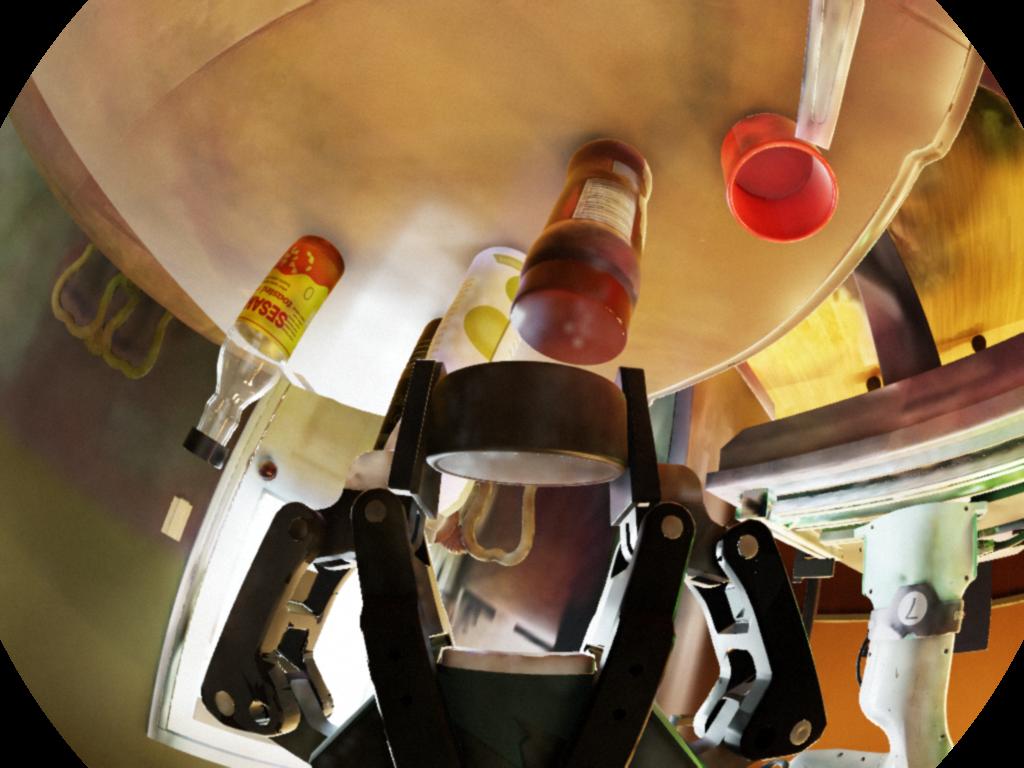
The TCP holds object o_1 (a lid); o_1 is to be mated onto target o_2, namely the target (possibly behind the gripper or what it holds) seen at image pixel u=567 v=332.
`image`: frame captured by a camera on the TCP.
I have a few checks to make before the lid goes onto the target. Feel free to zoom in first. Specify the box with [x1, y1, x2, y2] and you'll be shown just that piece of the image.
[310, 120, 770, 580]
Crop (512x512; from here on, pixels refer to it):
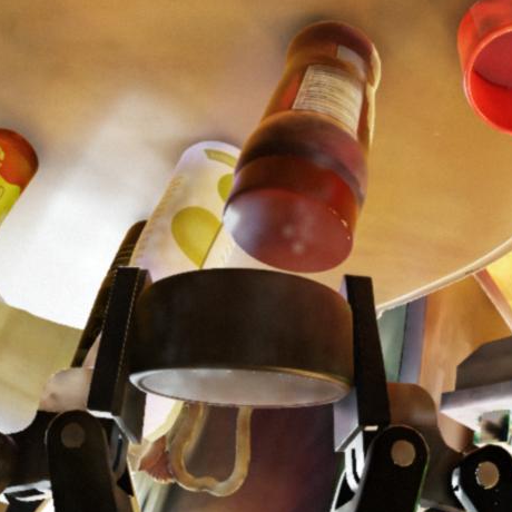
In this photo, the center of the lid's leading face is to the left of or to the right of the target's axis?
left
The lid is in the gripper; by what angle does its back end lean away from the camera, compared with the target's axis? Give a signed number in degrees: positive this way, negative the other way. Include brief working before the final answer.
If it were straight, the lid would be seen about 65° from end-on
It's seen about 70° from end-on
Its back end leans 70 - 65 = 5° further from the camera, so its leading end points nearer to the camera
So: 5
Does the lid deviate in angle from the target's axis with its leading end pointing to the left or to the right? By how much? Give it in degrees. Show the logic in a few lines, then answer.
Leading end at [244, 312]
10 mm back along its center line: [242, 354]
If it were straight, that would be at [231, 351]
The difference has a component of 11.1 px to the right
At about 4.46 px/mm, that's 11.1 / 4.46 = 2.5 mm
Its back end leans asin(2.5 / 10) = 14° that way, so its leading end points to the left
So: 14° left
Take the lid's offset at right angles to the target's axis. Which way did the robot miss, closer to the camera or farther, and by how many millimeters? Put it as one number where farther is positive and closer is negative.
-14.4 mm
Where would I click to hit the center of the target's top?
[286, 237]
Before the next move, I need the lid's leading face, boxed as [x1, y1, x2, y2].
[137, 265, 351, 342]
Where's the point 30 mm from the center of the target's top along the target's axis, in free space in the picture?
[261, 324]
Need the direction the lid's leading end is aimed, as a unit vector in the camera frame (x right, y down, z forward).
[0.05, -0.93, 0.38]
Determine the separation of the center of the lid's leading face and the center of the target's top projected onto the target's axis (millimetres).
35.0
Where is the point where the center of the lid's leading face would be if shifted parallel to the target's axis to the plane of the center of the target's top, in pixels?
[279, 202]
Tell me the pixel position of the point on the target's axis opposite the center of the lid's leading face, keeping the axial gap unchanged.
[256, 341]
